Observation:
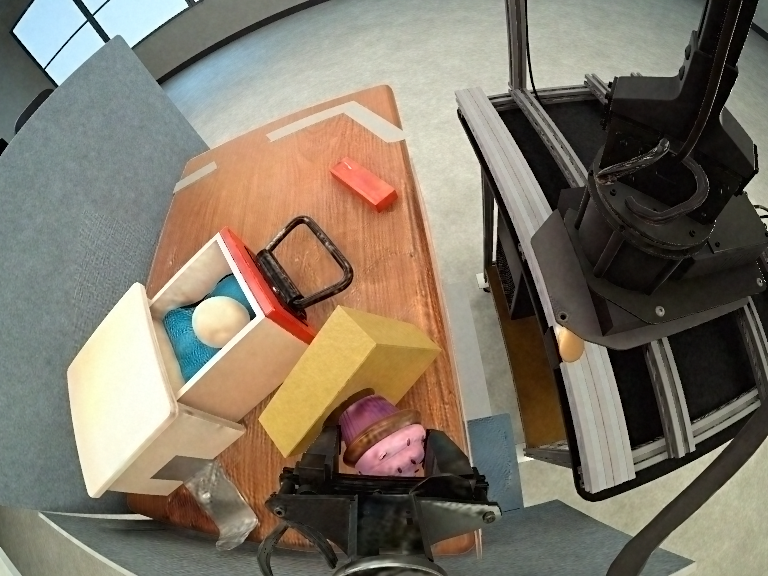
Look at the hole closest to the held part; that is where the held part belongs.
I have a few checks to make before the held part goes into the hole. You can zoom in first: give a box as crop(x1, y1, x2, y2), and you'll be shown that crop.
crop(280, 330, 440, 490)
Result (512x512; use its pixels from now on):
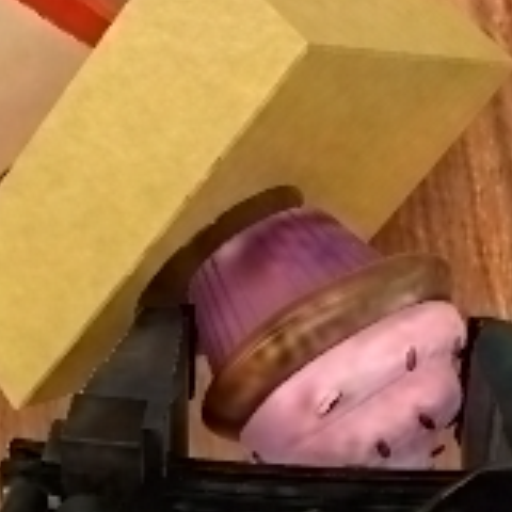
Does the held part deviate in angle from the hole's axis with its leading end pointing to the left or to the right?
right
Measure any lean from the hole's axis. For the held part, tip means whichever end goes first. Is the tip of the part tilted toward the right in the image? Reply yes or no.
yes
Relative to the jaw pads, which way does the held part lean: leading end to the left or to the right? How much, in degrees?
35° left
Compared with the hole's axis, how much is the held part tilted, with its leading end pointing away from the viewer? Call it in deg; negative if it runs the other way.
3
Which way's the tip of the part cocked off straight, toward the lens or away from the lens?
Away
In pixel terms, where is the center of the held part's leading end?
(256,253)
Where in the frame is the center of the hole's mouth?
(221,260)
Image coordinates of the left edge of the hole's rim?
(139,327)
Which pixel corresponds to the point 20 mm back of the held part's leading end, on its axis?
(314,338)
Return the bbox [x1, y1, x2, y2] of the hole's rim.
[133, 184, 303, 329]
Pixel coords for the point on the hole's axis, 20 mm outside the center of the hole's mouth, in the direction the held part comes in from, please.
(291,338)
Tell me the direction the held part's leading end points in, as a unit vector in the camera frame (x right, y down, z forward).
[-0.55, -0.62, 0.57]
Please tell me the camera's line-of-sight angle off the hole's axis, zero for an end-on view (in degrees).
72
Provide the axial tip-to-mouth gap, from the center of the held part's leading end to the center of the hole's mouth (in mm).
2.3
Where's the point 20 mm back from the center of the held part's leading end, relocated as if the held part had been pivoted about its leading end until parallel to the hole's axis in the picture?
(326,330)
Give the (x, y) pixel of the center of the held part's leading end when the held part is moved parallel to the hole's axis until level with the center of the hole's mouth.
(248,245)
